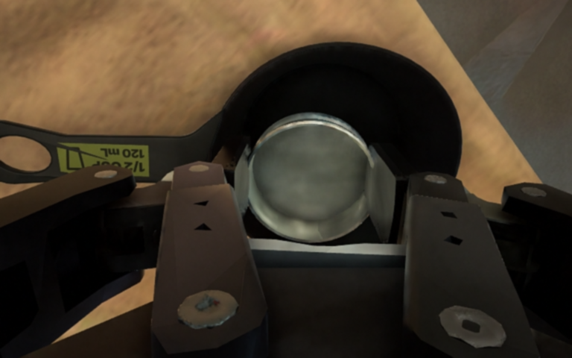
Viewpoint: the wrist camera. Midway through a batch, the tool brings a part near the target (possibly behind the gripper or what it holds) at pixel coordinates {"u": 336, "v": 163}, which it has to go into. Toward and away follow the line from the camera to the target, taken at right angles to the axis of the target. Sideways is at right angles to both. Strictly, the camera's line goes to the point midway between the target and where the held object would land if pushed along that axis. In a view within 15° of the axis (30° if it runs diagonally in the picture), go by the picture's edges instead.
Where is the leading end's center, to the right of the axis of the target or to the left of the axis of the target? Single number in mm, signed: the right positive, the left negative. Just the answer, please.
-9
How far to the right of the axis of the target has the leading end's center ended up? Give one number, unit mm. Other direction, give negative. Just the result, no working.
-9
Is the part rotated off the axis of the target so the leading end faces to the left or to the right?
Right
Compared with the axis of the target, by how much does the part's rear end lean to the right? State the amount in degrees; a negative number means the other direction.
-10.5
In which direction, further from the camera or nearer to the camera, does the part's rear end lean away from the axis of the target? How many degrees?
Further, 3.4°
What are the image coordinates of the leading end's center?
(310, 169)
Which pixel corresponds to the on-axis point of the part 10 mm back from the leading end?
(310, 183)
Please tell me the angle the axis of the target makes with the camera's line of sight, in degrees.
20.4°
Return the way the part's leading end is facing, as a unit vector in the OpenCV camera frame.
[0.06, -0.46, 0.89]
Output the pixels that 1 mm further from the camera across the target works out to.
2.6
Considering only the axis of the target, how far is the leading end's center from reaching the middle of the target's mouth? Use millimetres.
4 mm
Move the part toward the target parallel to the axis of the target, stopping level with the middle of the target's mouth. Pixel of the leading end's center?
(309, 165)
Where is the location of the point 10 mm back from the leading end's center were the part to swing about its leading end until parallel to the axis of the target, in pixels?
(314, 179)
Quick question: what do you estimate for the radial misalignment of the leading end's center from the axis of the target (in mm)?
10 mm
